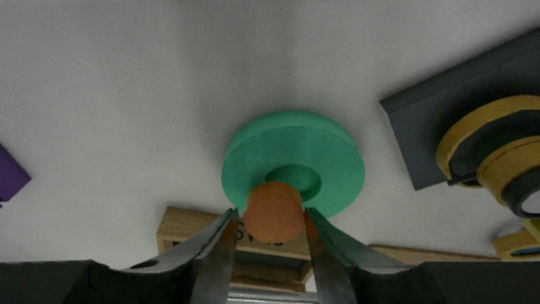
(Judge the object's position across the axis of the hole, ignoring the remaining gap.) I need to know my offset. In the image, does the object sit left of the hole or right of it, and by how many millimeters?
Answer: Left of it, 11.7 mm
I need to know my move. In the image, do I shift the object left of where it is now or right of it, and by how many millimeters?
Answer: Right of it, 11.7 mm
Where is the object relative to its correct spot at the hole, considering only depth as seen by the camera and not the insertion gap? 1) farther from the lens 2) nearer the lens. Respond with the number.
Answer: 1
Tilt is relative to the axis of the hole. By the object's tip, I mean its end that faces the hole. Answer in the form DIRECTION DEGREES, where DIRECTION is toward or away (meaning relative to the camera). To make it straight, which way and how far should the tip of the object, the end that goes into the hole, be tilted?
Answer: toward 11.3
